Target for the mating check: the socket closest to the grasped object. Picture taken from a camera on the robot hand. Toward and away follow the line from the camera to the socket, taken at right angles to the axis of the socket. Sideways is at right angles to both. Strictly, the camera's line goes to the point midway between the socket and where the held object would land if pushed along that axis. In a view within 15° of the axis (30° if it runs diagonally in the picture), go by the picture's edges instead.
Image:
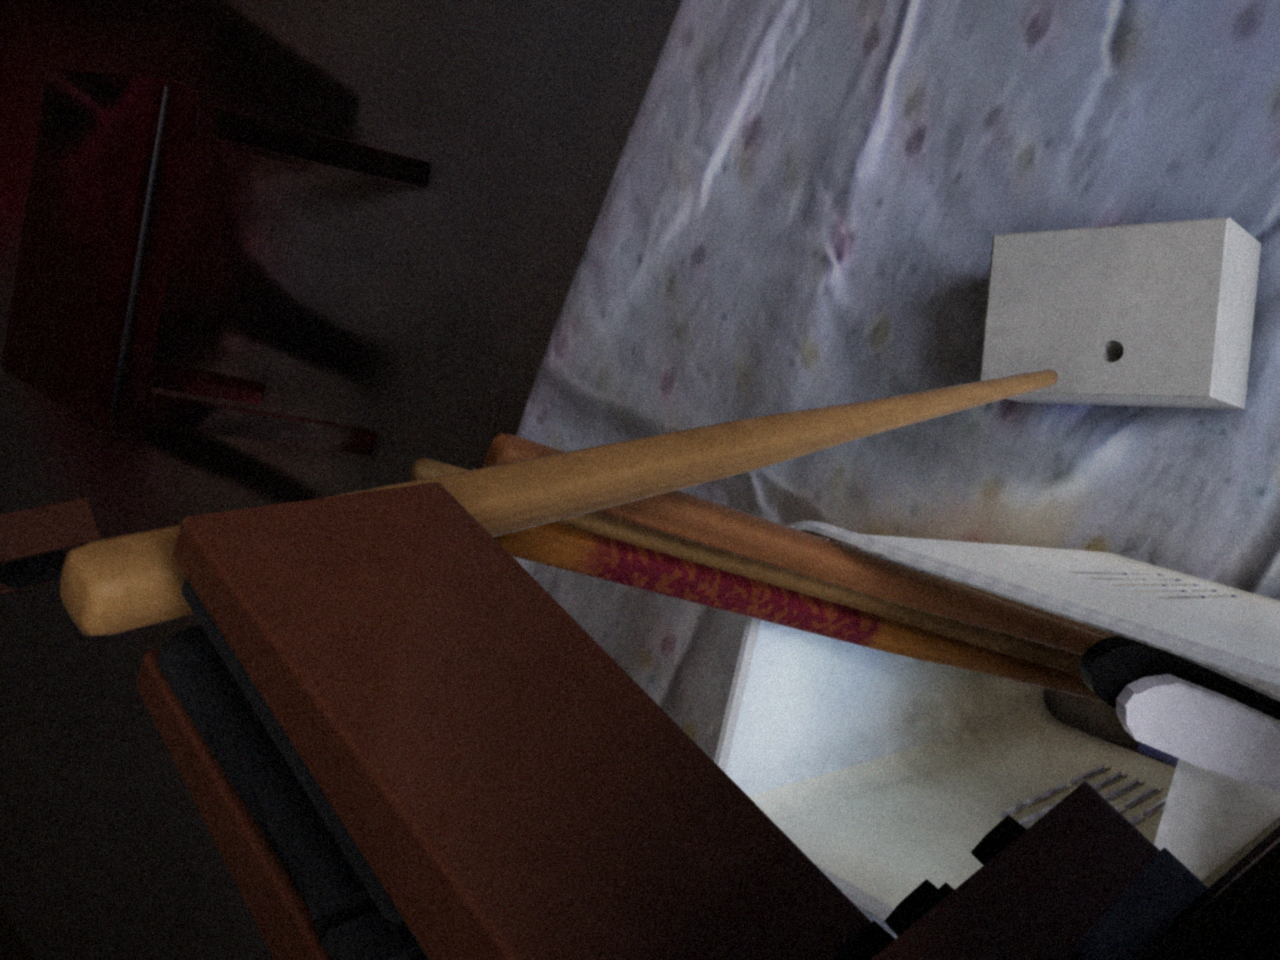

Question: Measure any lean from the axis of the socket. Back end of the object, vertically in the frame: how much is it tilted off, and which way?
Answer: 9°, down
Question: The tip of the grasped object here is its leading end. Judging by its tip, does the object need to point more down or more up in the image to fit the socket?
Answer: down
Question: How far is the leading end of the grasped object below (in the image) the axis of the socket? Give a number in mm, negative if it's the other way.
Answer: 12
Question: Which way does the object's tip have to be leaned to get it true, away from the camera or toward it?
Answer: Toward
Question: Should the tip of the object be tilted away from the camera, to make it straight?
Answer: No
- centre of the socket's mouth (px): [1112, 351]
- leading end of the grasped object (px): [1051, 377]
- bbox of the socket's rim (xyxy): [1101, 340, 1123, 362]
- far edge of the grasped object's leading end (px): [1043, 374]
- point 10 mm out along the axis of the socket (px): [1099, 346]
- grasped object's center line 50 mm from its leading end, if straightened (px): [964, 351]
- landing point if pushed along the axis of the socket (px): [1097, 391]
